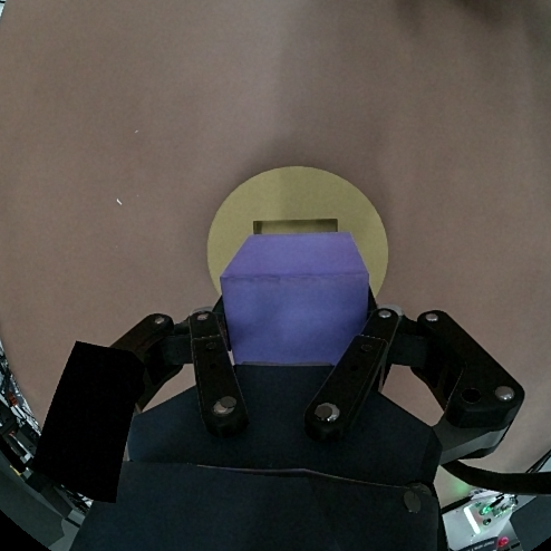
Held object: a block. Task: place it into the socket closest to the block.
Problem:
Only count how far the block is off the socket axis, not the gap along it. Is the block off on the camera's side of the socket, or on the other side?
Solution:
the camera's side
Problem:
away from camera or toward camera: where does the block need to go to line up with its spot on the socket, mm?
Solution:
away from camera, 4.9 mm
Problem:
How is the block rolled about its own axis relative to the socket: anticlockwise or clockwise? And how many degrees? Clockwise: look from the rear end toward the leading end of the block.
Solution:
anticlockwise, 0.5 degrees
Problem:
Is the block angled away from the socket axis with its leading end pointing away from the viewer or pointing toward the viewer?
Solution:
toward
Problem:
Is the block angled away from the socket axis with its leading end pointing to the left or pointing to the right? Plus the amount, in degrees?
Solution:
0.0 degrees
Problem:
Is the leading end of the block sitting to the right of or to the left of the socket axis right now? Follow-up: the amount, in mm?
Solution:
right, 5.0 mm
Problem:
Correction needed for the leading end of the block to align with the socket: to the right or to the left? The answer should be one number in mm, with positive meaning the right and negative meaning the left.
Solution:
-5.0
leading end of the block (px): [301, 280]
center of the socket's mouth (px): [296, 261]
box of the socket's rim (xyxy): [252, 218, 337, 298]
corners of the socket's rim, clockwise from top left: [252, 220], [337, 218], [337, 297], [258, 298]
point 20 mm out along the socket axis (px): [295, 269]
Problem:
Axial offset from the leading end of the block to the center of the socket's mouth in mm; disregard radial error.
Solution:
Unclear at this size: roughly 34 to 58 mm. A closer look would settle it.
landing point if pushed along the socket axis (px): [303, 255]
